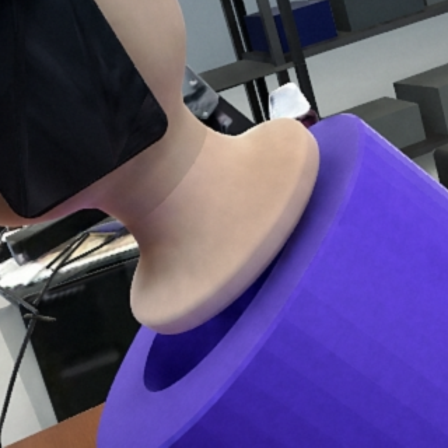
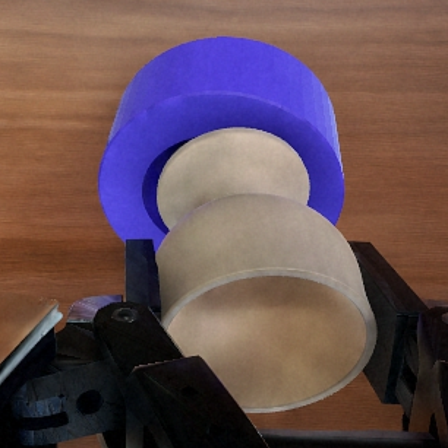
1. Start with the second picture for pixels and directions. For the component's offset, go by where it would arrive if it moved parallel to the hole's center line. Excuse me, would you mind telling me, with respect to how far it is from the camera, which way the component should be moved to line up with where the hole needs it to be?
Farther from the camera
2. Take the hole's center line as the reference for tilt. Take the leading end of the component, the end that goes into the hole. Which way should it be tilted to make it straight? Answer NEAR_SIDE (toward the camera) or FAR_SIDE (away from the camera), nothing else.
NEAR_SIDE
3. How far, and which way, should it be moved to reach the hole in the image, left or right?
3.9 mm left
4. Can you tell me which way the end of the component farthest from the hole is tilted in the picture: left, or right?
Right
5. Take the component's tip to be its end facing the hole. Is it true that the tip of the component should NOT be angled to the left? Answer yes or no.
yes
